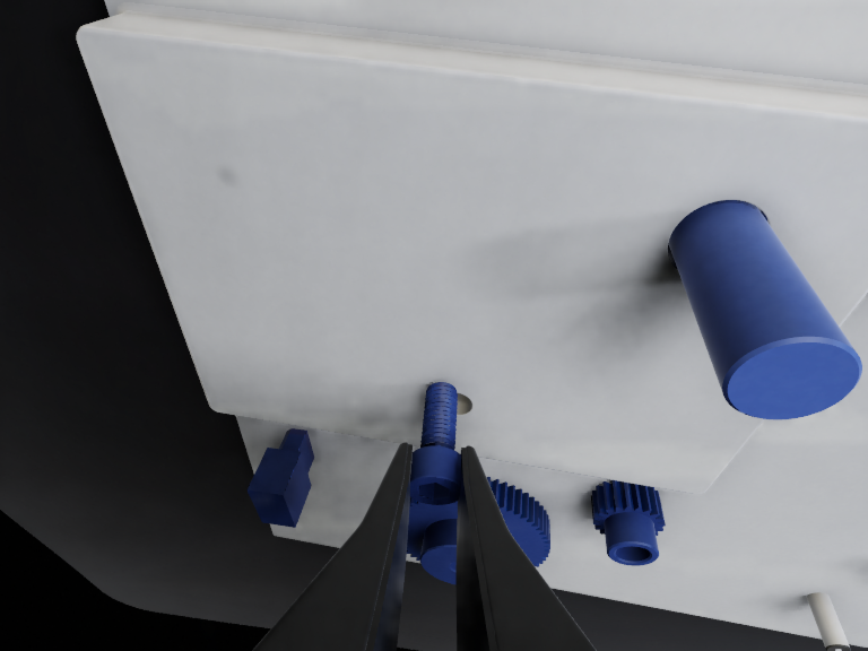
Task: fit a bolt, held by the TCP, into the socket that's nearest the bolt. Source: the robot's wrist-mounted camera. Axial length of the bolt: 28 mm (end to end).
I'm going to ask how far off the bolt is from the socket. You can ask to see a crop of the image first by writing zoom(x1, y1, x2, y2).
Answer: zoom(330, 330, 540, 540)
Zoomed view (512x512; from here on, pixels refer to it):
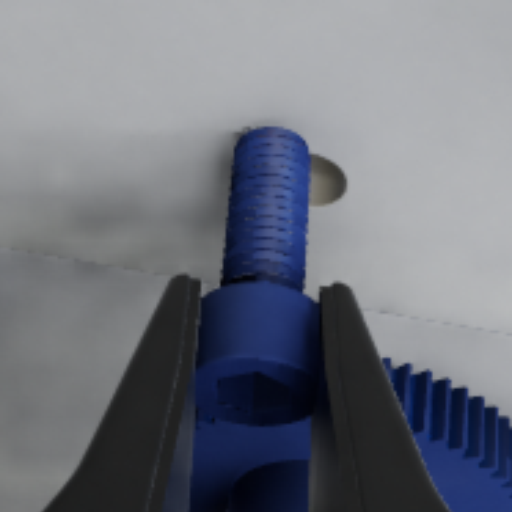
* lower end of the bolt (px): (272,151)
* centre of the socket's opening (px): (305,181)
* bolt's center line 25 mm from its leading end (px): (256,363)
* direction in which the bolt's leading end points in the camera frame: [0.07, -0.69, 0.72]
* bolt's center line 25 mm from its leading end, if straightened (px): (234,353)

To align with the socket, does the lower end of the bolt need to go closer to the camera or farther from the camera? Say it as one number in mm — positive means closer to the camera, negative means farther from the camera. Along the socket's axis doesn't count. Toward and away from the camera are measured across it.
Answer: -5

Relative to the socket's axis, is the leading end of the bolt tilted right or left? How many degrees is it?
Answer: left, 5°

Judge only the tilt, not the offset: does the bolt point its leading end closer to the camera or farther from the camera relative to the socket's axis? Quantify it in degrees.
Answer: closer, 2°

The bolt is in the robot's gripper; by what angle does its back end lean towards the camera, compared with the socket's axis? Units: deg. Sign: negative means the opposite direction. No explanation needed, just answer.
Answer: -2
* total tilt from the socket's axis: 6°
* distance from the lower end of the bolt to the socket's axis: 7 mm
